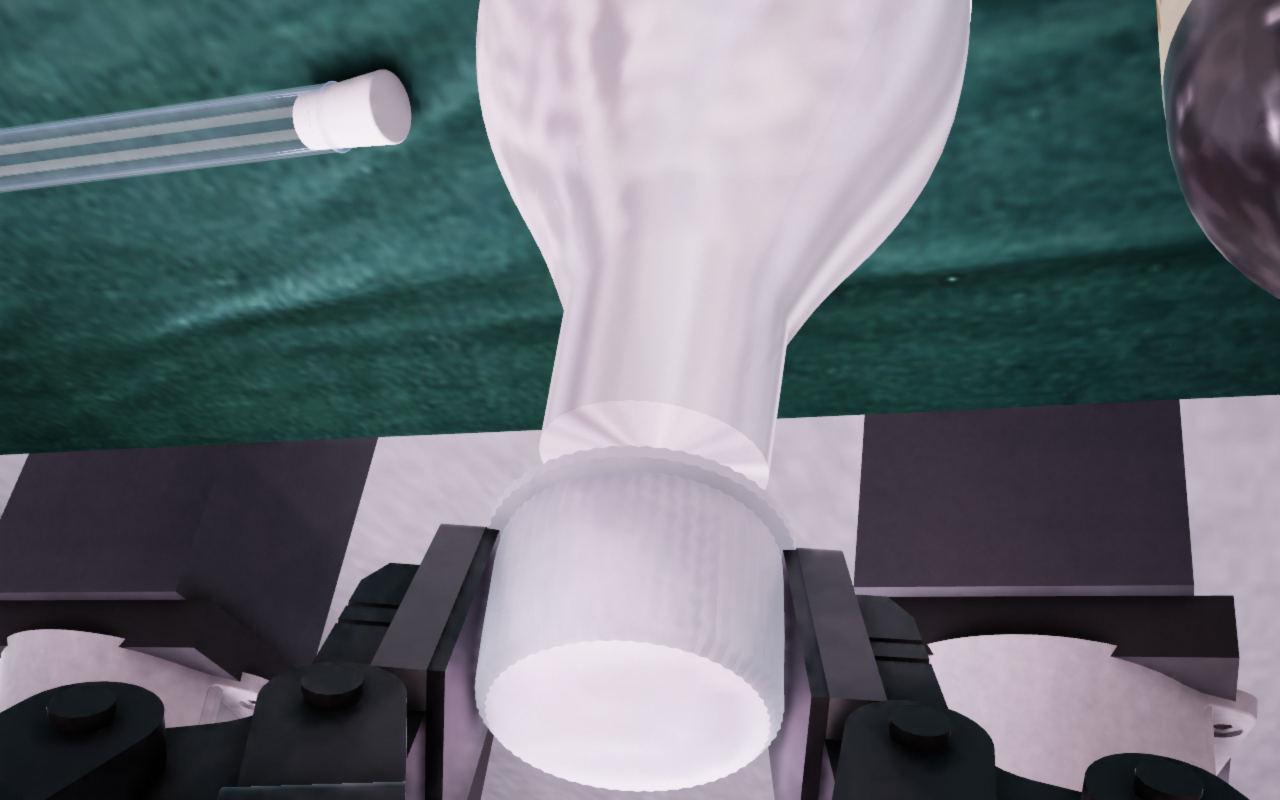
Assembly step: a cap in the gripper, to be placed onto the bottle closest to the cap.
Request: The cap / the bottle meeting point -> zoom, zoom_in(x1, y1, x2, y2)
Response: zoom_in(330, 230, 900, 800)
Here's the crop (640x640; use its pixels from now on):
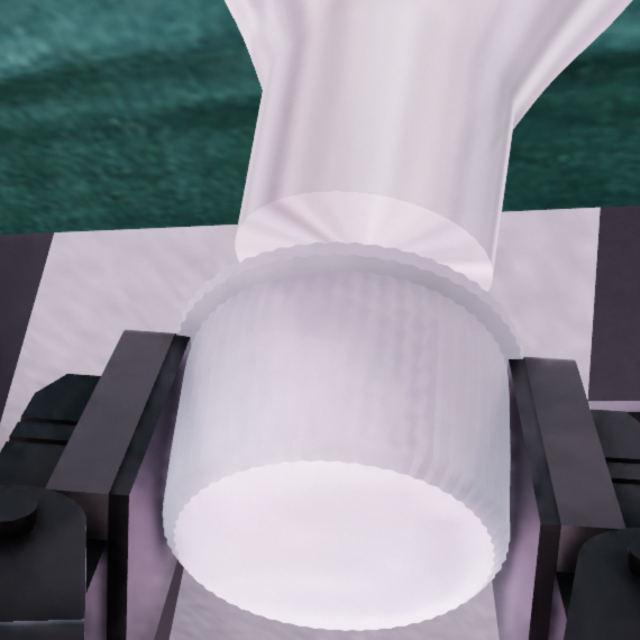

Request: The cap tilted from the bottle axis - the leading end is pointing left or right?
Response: left

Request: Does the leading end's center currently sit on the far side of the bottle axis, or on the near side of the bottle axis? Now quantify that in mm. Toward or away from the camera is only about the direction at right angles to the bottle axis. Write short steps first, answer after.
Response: Leading end at (349, 357), bottle at (362, 265)
Gap along the axis ≈ 8.0 mm
Pushed straight on, it lands at (360, 287)
Its miss has a component of 22.3 px to the far side
Scale that way ≈ 4.79 px/mm
Offset = 22.3 / 4.79 = 4.7 mm
Final answer: 4.7 mm to the far side

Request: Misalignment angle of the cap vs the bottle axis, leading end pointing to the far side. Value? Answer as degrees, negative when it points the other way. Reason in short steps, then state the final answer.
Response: If it were straight, the cap would be seen about 64° from end-on
It's seen about 53° from end-on
Its tail end leans 64 - 53 = 11° to the near side, so its leading end points to the far side
Final answer: 11

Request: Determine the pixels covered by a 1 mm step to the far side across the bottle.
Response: 4.9
